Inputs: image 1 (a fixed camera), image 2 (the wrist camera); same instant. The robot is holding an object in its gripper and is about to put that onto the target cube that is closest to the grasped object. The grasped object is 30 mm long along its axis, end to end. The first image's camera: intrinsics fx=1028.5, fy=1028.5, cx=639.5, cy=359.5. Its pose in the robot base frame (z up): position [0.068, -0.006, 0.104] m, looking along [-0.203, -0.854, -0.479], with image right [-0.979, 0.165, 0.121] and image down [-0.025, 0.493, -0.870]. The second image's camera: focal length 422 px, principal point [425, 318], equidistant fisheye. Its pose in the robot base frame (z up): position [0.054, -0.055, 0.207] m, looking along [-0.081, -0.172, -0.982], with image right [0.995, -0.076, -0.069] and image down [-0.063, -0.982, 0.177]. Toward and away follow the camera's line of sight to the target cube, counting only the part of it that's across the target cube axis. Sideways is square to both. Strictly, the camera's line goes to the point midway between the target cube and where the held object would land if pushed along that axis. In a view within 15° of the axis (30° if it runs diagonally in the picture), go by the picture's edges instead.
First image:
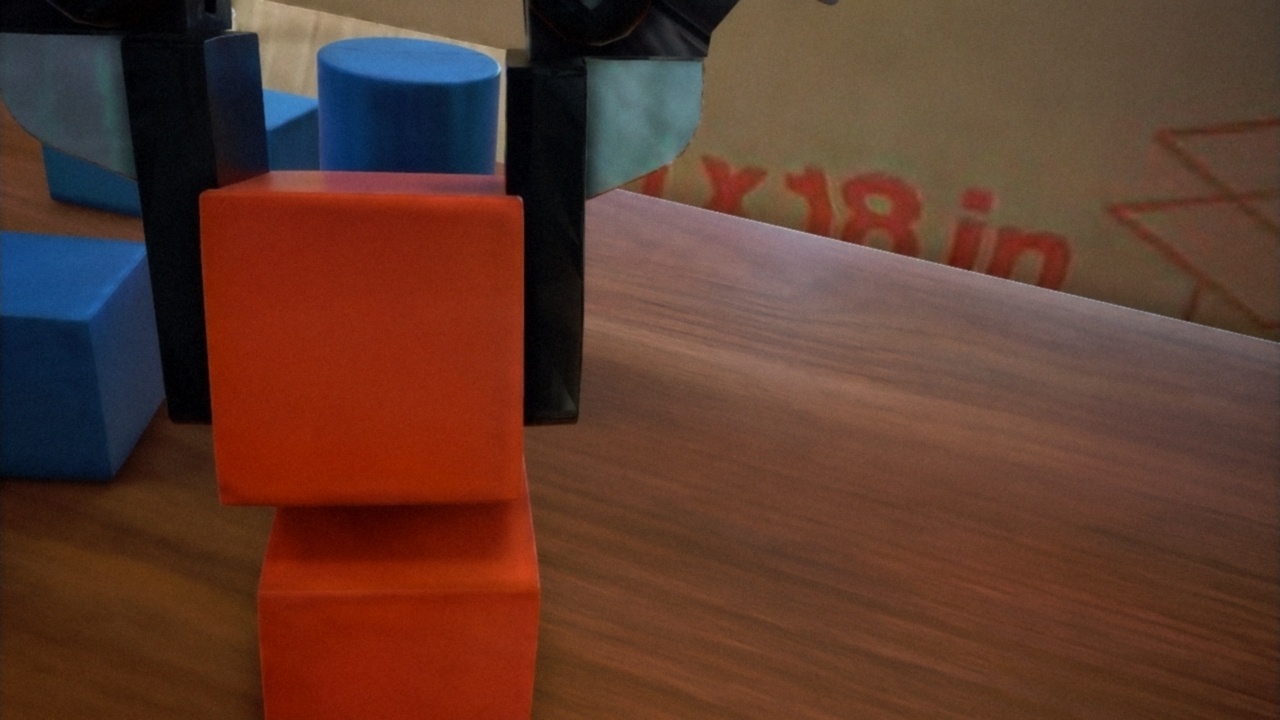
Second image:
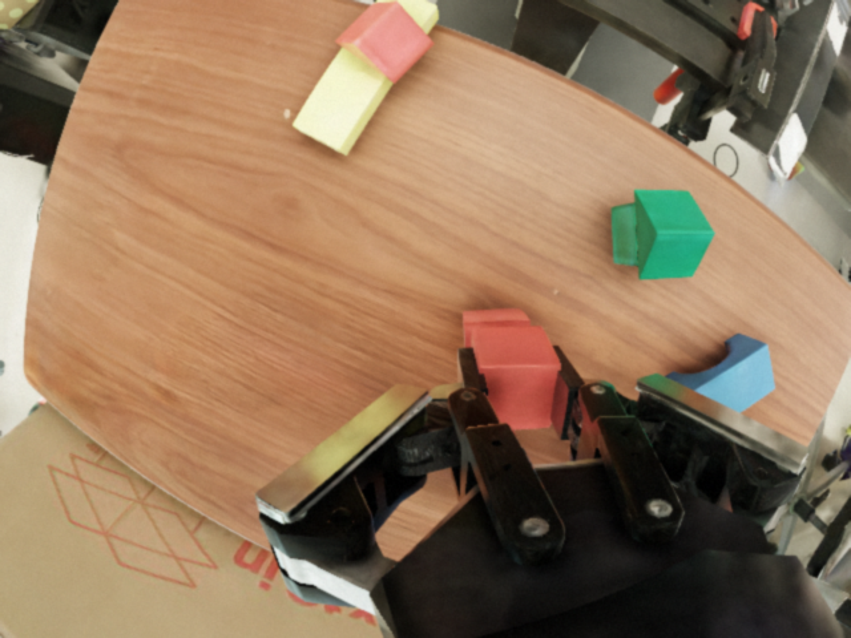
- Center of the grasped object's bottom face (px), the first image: [389, 458]
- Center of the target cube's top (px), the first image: [406, 503]
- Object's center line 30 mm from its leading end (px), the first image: [382, 184]
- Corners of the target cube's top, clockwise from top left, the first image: [291, 431], [523, 433], [543, 589], [253, 595]
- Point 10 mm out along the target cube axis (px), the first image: [407, 431]
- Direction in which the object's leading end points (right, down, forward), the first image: [-0.03, 0.97, 0.24]
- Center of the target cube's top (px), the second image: [498, 354]
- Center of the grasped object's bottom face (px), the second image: [504, 356]
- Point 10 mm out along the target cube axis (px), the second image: [501, 360]
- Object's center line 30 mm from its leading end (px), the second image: [517, 398]
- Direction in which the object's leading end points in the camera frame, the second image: [0.00, -0.43, 0.90]
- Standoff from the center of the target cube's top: 6.9 mm
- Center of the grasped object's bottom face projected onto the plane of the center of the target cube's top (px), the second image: [503, 352]
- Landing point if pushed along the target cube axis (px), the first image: [389, 507]
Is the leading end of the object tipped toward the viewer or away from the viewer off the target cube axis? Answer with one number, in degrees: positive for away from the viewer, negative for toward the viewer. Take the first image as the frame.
-16
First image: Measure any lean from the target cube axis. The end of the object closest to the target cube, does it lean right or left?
It leans right.
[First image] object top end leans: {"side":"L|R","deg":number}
{"side":"L","deg":2}
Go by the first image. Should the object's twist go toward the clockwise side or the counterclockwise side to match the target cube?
counterclockwise
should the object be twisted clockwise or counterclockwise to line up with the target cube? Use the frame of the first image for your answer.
counterclockwise
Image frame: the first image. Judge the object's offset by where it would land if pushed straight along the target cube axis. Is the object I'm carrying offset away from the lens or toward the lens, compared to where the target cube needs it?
It's offset toward the lens.
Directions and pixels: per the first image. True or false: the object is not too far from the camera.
True
